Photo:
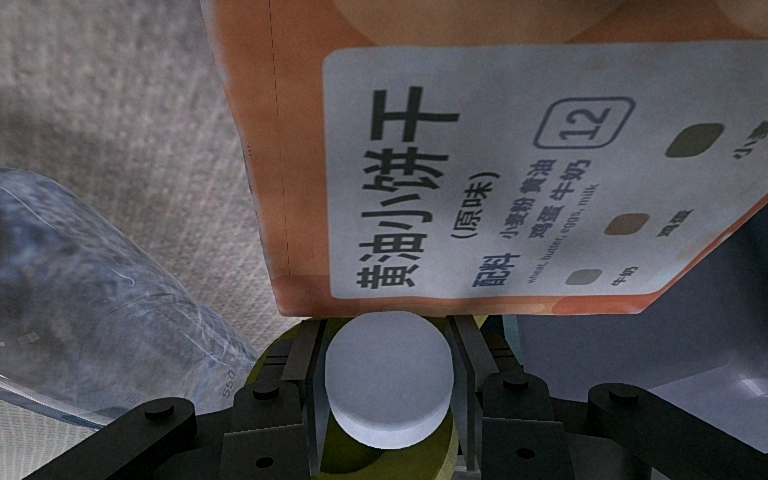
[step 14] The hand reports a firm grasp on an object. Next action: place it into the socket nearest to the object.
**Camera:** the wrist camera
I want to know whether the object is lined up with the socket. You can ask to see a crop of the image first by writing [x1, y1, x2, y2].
[190, 50, 620, 480]
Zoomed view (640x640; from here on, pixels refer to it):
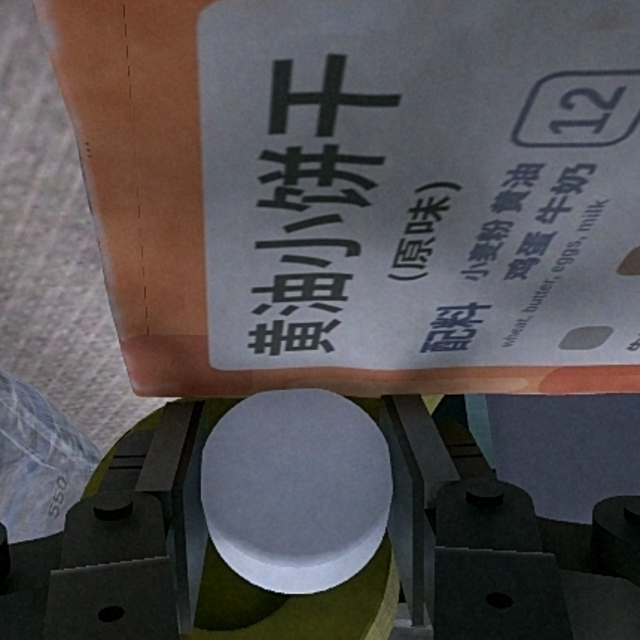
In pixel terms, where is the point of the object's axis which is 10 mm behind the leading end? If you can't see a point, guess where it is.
(296, 480)
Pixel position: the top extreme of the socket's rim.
(228, 454)
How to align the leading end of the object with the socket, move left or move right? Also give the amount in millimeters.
Left, 16 mm
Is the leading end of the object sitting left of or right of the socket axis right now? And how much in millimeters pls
Right, 16 mm
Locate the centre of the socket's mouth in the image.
(225, 539)
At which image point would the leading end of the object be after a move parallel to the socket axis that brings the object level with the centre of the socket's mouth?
(307, 524)
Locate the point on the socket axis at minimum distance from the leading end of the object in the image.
(209, 521)
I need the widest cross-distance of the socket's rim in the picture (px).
180 px
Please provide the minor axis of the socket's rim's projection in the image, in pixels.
166 px
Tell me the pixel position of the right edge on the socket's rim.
(311, 535)
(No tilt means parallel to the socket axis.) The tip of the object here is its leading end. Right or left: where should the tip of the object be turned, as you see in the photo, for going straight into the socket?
right
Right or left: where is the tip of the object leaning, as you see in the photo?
left
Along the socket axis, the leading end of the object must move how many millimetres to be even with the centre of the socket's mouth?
14 mm
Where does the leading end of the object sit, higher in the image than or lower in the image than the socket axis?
Higher
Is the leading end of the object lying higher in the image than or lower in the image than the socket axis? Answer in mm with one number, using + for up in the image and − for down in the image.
2
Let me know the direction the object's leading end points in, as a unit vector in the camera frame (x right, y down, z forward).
[0.02, 0.61, 0.79]
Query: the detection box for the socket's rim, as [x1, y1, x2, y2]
[141, 454, 311, 631]
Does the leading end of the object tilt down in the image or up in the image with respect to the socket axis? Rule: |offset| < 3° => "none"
Down
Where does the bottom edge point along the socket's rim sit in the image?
(222, 631)
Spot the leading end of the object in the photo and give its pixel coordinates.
(297, 505)
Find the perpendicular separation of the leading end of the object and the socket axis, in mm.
16 mm
